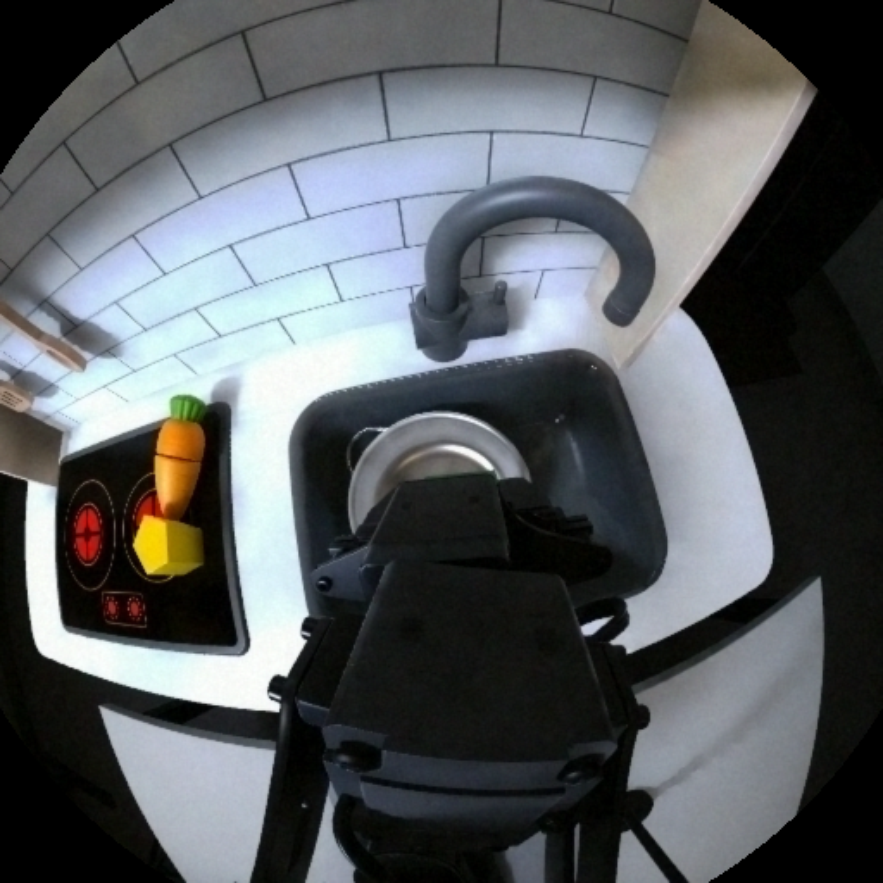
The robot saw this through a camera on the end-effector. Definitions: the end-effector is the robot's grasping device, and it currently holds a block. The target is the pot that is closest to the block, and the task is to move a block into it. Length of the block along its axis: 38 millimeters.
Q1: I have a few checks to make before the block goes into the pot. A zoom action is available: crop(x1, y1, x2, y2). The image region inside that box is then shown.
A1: crop(260, 360, 630, 730)
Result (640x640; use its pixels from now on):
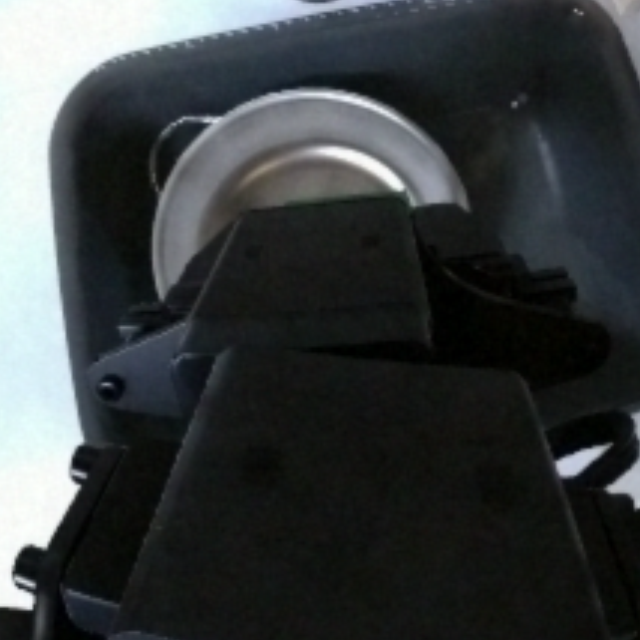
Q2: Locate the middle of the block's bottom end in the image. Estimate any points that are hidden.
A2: [350, 237]
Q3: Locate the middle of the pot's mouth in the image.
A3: [311, 241]
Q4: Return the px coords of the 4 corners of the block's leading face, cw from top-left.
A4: [287, 201], [406, 189], [413, 272], [297, 283]
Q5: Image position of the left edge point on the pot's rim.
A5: [158, 240]
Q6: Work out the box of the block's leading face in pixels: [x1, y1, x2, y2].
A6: [287, 189, 413, 283]
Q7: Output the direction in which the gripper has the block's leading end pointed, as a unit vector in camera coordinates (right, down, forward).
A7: [0.09, -0.07, 0.99]
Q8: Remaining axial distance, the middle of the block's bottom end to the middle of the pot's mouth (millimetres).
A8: Hard to tell from nearly end-on: roughly 29 to 53 mm. A look from the side would help.
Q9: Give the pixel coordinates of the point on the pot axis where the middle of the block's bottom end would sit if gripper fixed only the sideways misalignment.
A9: [306, 225]
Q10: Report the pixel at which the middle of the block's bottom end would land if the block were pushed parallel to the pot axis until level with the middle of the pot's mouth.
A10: [348, 252]
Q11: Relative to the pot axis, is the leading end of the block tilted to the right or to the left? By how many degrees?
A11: Hard to tell from this view: probably between 27° left and 21° right. A closer look or another angle would help.
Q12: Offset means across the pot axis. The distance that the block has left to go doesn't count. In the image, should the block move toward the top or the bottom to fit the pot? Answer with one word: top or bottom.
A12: top
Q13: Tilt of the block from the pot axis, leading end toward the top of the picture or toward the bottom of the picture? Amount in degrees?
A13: Unclear from this view: somewhere between 63° up and 15° up. A closer look or another angle would help.
